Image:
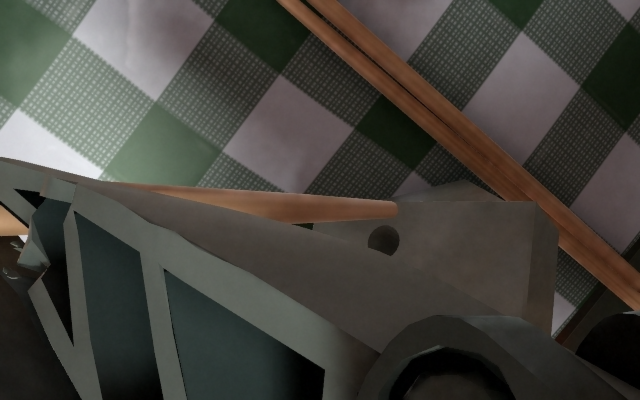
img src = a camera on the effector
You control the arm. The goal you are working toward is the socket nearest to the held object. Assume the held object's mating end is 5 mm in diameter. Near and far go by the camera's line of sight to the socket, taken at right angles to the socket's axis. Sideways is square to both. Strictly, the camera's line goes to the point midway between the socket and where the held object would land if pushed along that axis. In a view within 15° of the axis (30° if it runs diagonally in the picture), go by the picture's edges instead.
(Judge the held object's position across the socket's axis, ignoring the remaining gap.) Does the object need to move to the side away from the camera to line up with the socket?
Yes
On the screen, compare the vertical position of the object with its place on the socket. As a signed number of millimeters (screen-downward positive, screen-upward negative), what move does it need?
+8.2 mm
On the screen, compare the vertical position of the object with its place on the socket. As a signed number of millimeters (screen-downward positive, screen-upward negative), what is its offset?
-8.2 mm
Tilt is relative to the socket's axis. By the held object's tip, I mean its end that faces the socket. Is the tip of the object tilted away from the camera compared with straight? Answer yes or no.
yes
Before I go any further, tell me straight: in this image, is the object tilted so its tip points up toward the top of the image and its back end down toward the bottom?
Yes
